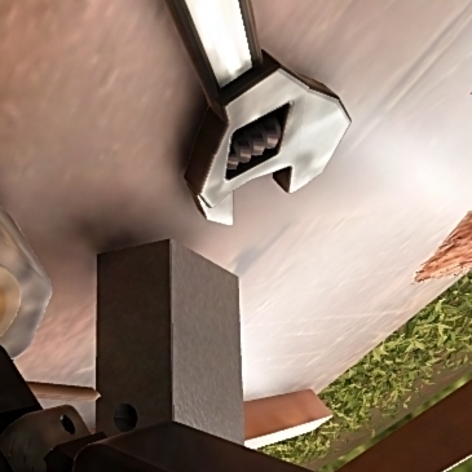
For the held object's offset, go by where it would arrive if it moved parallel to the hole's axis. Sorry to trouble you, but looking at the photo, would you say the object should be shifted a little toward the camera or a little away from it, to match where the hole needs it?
away

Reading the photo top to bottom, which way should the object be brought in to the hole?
Toward the bottom

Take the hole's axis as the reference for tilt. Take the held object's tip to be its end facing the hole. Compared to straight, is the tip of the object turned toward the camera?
Yes
